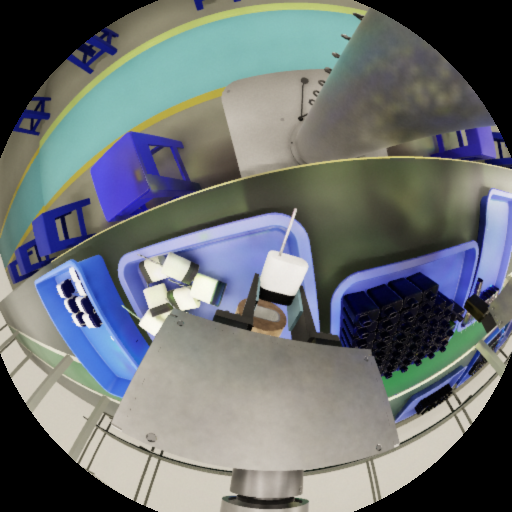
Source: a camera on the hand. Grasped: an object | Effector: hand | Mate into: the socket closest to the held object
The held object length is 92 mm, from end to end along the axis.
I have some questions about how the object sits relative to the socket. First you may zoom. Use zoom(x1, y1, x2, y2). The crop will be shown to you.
zoom(160, 150, 390, 380)
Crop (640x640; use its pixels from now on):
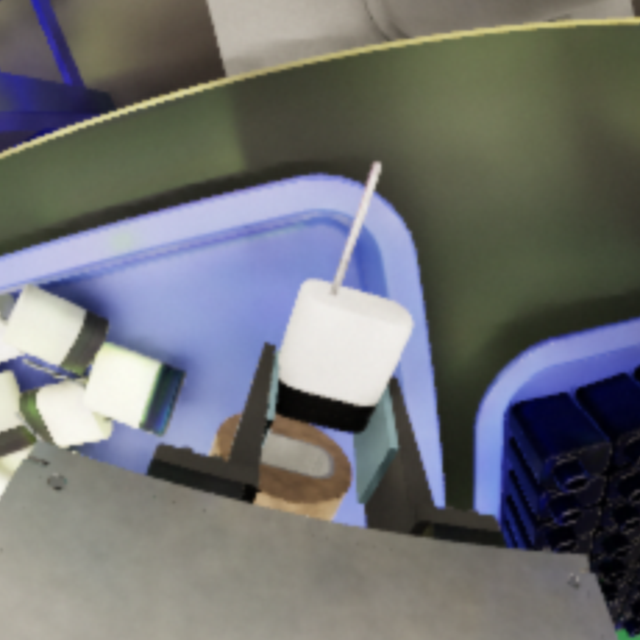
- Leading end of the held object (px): (316, 409)

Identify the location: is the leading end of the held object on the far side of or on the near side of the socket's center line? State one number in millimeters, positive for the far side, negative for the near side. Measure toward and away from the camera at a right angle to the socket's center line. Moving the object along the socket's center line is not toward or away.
-18.6

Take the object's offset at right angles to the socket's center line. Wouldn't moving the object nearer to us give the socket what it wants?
No
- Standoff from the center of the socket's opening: 36.3 mm
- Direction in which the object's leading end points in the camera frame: [-0.26, 0.87, 0.42]
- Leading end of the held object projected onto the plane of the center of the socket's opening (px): (285, 480)

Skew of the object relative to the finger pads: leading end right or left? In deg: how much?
0°
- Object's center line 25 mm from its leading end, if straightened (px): (340, 352)
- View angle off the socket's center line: 55°

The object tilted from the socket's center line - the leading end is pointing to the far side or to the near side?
Far side
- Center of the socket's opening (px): (286, 452)
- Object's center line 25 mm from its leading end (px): (338, 354)
